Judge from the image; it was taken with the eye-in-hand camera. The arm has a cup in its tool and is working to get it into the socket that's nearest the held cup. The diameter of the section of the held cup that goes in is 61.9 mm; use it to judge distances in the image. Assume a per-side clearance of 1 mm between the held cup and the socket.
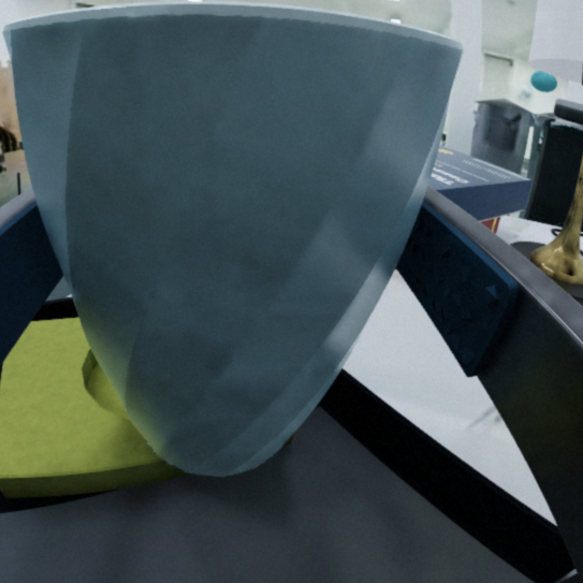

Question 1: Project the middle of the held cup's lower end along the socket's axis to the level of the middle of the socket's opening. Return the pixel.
x=214, y=414
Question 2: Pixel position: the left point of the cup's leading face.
x=136, y=407
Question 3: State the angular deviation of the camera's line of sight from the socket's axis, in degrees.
46 degrees
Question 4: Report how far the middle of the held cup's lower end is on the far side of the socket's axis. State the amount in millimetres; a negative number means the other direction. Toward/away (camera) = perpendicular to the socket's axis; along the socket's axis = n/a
-28
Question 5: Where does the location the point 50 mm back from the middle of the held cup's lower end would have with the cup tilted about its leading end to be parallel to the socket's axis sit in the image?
x=222, y=299
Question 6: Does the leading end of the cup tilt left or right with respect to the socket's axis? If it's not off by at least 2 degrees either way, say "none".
none
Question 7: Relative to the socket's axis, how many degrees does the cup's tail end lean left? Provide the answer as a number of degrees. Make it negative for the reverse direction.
+1
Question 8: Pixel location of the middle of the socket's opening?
x=154, y=366
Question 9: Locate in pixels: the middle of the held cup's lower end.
x=215, y=406
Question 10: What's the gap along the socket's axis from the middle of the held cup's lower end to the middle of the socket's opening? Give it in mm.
5 mm
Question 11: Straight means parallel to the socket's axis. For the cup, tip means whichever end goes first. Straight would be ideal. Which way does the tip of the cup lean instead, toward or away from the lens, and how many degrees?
Away from the lens, 9°
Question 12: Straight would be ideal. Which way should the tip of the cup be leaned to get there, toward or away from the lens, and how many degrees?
Toward the lens, 9°
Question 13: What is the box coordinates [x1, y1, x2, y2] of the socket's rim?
[81, 322, 226, 423]
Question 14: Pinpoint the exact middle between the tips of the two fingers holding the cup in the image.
x=229, y=208
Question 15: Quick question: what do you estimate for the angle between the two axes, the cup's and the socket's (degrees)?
9 degrees
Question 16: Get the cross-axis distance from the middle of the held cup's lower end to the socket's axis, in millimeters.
37 mm
